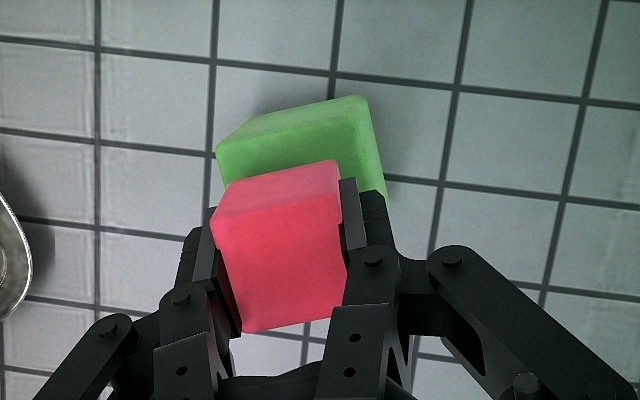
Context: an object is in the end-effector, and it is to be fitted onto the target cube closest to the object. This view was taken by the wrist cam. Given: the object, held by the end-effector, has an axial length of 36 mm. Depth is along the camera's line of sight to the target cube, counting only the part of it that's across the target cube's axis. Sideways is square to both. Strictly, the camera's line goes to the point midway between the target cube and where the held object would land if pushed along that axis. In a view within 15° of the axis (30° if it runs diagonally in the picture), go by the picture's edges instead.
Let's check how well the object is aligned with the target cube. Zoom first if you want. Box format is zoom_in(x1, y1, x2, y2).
zoom_in(160, 10, 470, 320)
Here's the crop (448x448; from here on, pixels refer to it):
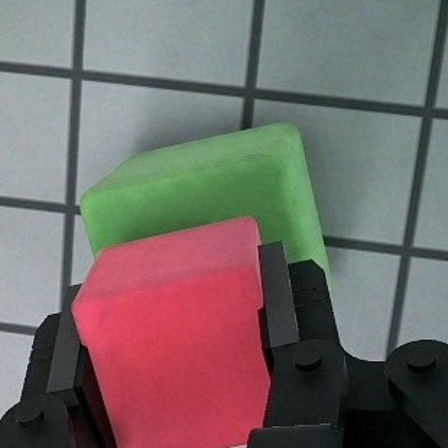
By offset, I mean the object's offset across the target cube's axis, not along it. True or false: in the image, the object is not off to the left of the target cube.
True
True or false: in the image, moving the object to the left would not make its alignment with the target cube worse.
True
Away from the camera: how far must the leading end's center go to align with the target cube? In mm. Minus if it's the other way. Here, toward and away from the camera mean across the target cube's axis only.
-4
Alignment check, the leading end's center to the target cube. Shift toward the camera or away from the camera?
toward
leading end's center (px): (195, 305)
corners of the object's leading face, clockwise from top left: (97, 247), (254, 212), (289, 362), (139, 393)
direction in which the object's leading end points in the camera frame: [0.03, -0.32, 0.95]
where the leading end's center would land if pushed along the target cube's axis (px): (201, 291)
